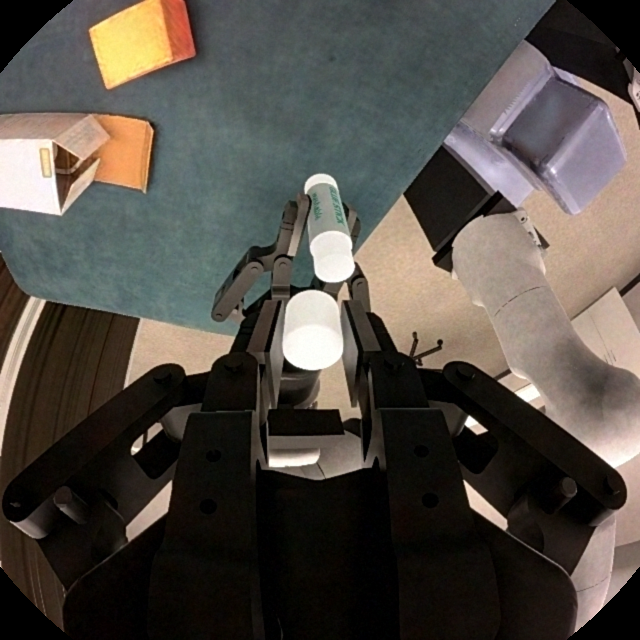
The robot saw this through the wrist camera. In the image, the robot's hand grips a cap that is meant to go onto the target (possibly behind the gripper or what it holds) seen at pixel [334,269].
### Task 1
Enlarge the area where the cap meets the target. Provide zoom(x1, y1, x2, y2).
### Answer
zoom(200, 260, 390, 450)
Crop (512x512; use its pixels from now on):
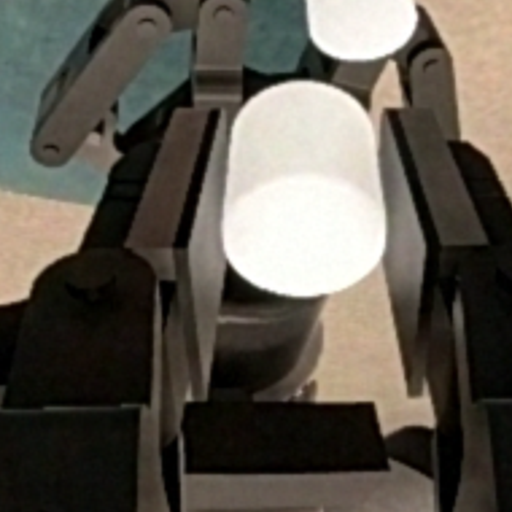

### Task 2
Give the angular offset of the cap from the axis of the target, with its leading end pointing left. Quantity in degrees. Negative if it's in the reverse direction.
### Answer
-1

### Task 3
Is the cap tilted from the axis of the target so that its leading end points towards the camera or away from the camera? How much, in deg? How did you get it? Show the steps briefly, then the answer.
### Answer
If it were straight, the cap would be seen about 55° from end-on
It's seen about 35° from end-on
Its tail end leans 55 - 35 = 20° towards the camera, so its leading end points away from the camera
So: 20 deg away

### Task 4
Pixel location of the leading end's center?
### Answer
(302, 142)

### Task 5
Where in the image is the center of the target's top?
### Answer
(363, 25)

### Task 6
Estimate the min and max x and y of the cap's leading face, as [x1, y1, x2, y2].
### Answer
[231, 80, 373, 197]

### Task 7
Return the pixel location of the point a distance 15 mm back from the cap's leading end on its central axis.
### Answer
(303, 200)

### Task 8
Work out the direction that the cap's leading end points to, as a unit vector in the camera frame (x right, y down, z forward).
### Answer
[-0.03, -0.60, 0.80]

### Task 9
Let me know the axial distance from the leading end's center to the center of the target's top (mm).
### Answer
25.7

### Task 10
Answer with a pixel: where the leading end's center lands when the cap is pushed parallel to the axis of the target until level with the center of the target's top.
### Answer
(293, 28)

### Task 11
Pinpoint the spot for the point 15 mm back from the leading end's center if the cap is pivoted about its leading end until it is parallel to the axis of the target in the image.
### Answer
(309, 222)

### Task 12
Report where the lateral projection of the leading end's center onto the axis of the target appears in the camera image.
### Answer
(381, 138)
